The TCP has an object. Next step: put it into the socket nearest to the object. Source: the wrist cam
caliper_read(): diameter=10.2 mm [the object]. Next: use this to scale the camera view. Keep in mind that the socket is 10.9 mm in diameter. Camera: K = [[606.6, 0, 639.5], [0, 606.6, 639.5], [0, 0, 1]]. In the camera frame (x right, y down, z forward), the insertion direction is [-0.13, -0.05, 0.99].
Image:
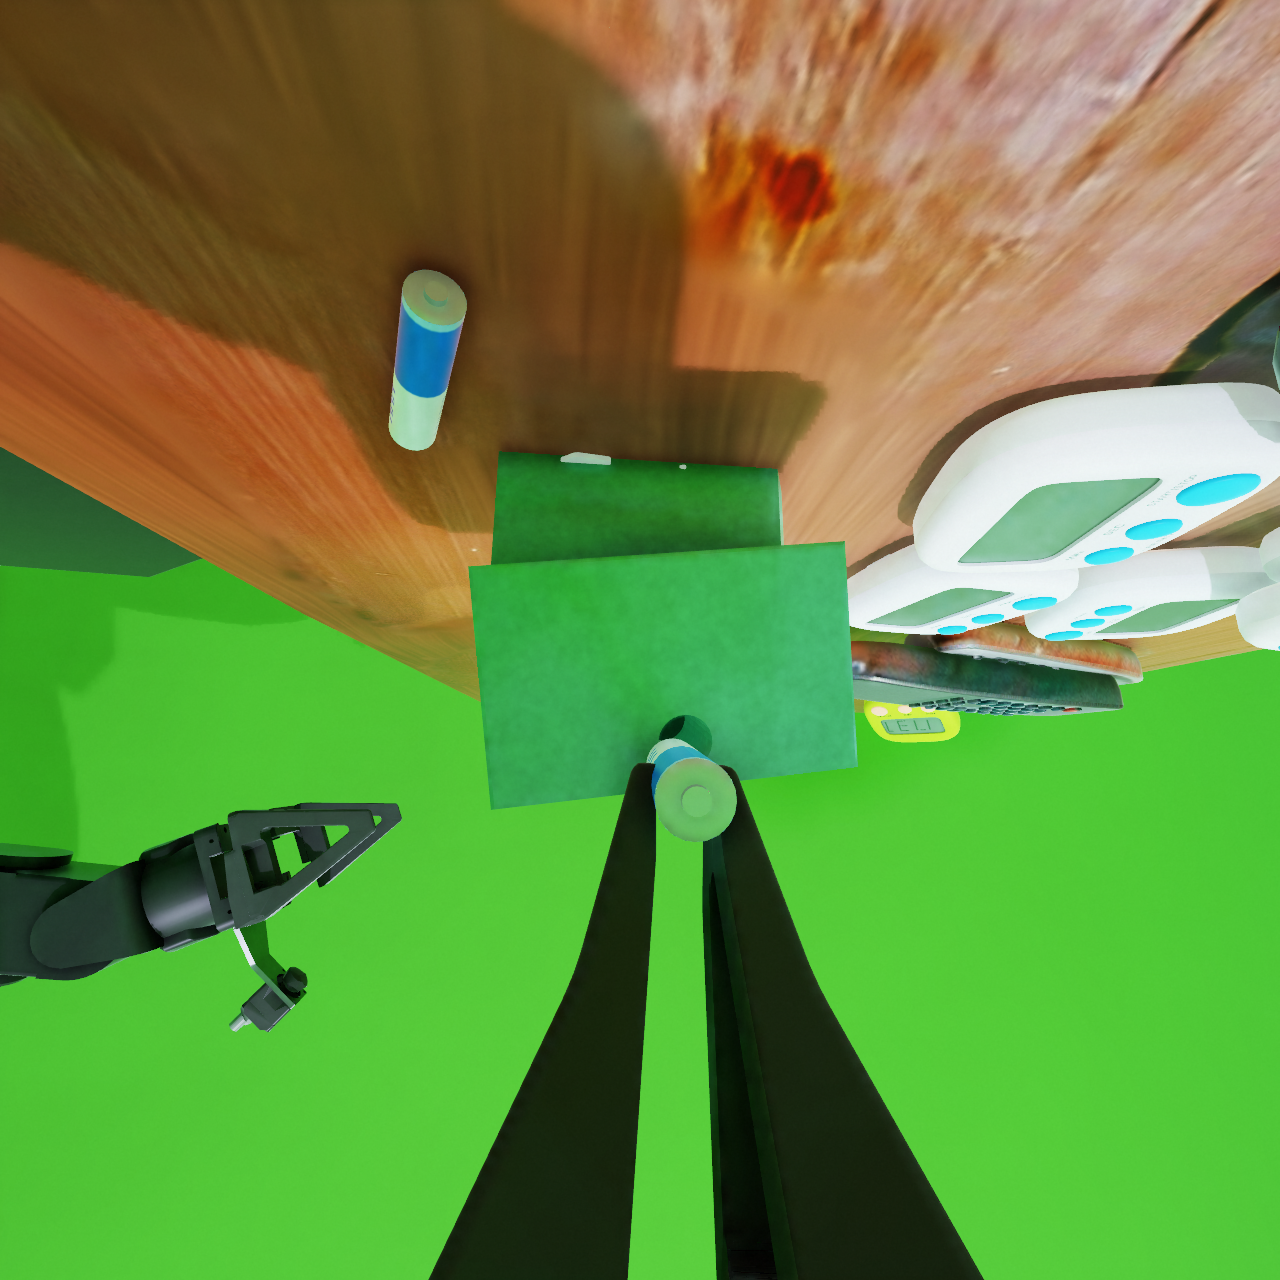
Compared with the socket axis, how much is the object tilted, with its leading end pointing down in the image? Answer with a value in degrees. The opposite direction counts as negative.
9
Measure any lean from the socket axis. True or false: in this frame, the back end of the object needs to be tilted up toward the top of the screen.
False
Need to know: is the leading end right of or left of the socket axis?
Left
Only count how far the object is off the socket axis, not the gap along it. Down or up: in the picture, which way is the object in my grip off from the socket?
down
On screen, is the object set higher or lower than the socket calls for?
lower
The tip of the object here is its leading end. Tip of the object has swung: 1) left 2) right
2
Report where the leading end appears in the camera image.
(672, 764)
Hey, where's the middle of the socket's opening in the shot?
(685, 742)
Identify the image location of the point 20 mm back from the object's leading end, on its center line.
(680, 776)
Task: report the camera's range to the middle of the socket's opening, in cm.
12.4 cm
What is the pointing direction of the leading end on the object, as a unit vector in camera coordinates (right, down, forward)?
[-0.01, 0.10, 0.99]
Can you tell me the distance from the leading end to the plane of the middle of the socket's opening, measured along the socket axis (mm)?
1.8
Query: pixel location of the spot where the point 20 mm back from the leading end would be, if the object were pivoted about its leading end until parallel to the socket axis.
(694, 795)
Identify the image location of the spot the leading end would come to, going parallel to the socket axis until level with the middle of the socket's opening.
(670, 762)
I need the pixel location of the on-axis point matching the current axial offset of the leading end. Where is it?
(687, 744)
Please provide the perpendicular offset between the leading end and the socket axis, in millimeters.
5.0
